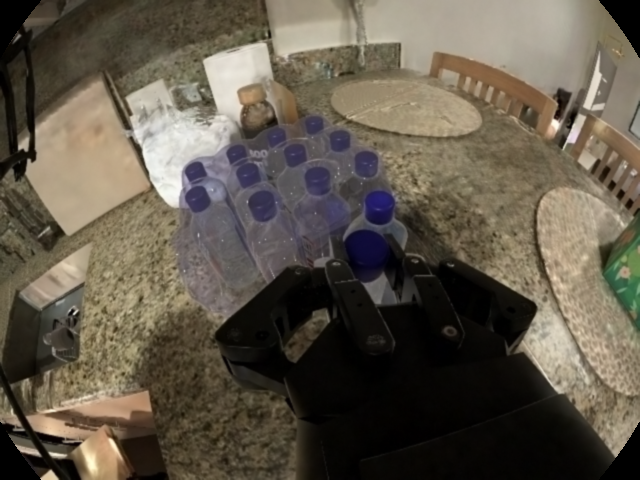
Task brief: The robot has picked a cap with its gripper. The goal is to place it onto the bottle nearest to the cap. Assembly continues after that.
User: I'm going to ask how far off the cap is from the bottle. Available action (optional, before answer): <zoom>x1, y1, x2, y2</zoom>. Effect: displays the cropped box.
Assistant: <zoom>320, 200, 420, 300</zoom>
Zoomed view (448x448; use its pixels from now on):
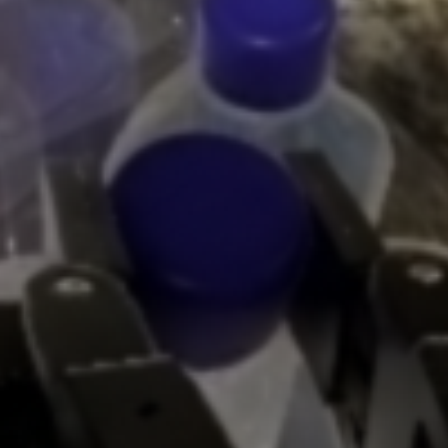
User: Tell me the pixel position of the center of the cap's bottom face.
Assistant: (190, 285)
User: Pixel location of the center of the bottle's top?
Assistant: (201, 338)
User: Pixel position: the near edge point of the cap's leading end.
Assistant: (181, 372)
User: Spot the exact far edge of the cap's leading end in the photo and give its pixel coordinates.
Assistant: (198, 206)
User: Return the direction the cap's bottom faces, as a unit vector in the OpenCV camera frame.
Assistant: [0.00, 0.61, 0.80]
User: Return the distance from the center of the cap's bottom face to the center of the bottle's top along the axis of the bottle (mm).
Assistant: 21
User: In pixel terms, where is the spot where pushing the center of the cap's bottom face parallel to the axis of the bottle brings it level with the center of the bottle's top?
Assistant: (184, 355)
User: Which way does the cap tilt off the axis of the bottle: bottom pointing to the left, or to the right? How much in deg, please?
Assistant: 6 degrees left
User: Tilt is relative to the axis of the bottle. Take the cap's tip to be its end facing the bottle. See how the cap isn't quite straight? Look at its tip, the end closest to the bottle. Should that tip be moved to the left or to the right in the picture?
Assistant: Right
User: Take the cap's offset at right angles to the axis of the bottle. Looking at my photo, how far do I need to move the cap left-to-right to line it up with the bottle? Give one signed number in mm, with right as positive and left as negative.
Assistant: +2 mm
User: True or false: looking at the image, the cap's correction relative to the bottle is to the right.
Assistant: True
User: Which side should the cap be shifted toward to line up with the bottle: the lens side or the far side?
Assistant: the far side
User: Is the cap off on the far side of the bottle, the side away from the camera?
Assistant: No
